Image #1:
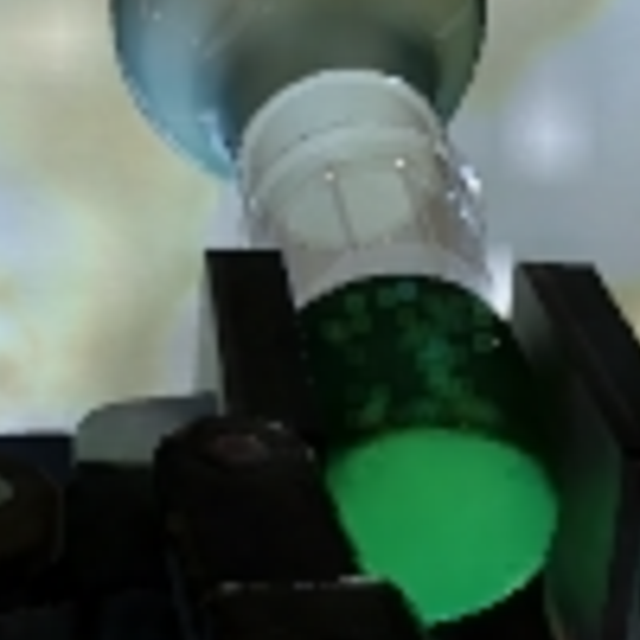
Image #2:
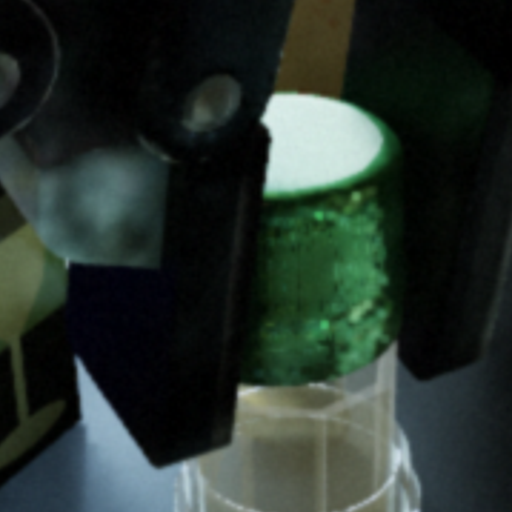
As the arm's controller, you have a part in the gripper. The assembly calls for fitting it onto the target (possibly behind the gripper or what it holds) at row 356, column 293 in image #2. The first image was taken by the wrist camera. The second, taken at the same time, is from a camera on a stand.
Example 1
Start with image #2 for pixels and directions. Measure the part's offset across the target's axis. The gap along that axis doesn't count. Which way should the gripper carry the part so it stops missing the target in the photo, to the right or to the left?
It should carry it to the right.
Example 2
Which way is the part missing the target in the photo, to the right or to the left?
It's missing it to the left.
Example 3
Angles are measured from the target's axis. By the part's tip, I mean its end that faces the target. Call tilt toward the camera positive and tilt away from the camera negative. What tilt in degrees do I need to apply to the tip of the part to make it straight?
-2°
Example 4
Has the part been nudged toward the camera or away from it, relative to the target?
Away from it
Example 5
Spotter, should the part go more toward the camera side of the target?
Yes
